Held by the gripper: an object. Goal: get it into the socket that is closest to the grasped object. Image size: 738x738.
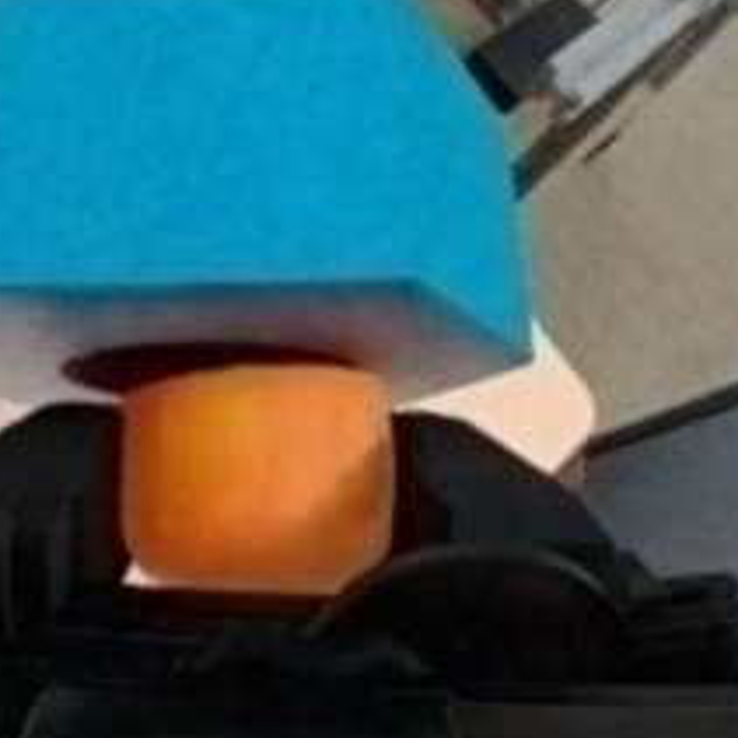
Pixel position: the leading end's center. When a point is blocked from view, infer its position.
[251, 385]
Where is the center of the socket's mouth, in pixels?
[208, 377]
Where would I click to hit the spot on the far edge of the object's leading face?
[248, 407]
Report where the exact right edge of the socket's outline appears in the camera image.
[342, 376]
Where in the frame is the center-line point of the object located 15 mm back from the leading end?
[258, 494]
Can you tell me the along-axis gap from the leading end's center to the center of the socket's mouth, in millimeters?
2
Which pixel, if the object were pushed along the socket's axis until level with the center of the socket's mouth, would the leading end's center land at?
[250, 374]
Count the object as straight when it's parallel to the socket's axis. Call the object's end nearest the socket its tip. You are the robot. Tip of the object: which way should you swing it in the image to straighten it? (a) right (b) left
a
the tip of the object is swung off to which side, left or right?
left
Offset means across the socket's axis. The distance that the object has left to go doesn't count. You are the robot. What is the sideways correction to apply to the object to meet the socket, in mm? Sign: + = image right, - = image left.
-6 mm
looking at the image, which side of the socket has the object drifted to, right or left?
right
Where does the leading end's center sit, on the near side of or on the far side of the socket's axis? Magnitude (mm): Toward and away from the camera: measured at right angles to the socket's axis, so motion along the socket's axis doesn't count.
Hard to tell from this view: somewhere between 7 mm to the near side and 3 mm to the far side. I'd look again from closer, or from another side.
